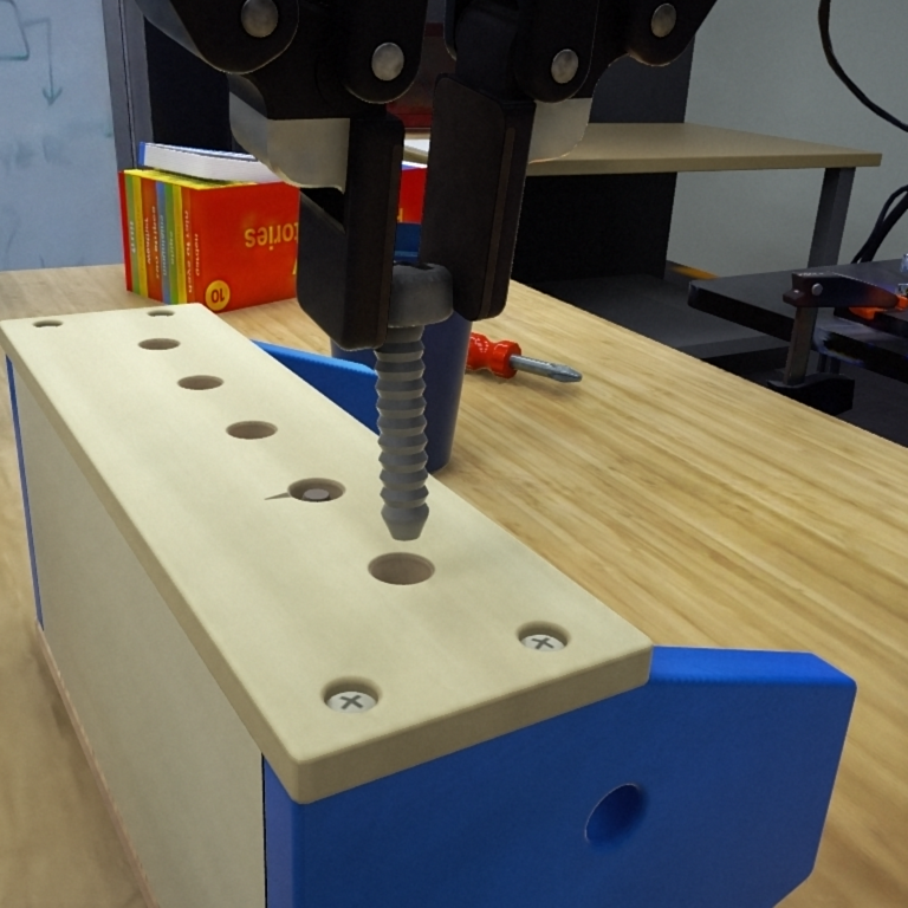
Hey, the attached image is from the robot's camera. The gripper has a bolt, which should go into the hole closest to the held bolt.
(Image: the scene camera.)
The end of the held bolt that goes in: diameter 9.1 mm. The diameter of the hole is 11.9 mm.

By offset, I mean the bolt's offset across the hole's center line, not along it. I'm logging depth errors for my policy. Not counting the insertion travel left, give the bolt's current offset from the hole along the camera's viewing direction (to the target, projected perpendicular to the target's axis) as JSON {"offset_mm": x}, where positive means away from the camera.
{"offset_mm": -5}
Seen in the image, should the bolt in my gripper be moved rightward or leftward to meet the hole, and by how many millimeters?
Leftward, 1 mm
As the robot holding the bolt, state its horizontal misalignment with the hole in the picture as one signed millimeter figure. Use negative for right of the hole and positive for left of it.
-1 mm
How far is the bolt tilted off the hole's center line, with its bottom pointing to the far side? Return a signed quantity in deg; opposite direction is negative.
-6
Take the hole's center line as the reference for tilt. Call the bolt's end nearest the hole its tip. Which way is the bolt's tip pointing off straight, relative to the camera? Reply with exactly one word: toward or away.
toward
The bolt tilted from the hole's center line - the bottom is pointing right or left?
right
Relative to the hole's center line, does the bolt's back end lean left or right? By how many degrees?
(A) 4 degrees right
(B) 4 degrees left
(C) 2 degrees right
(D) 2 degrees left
B
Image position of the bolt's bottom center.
(405, 535)
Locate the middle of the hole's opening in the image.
(401, 567)
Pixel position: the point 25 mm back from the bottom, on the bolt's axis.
(401, 406)
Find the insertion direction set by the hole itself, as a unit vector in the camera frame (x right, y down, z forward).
[-0.05, 0.92, 0.39]
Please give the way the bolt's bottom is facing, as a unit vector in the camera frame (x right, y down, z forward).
[0.02, 0.96, 0.29]
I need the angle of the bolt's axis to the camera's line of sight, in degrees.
69
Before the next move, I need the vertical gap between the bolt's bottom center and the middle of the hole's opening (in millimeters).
10
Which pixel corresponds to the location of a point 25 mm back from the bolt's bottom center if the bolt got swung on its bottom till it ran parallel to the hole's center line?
(410, 410)
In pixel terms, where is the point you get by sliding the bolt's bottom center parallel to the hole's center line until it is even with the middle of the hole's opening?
(404, 581)
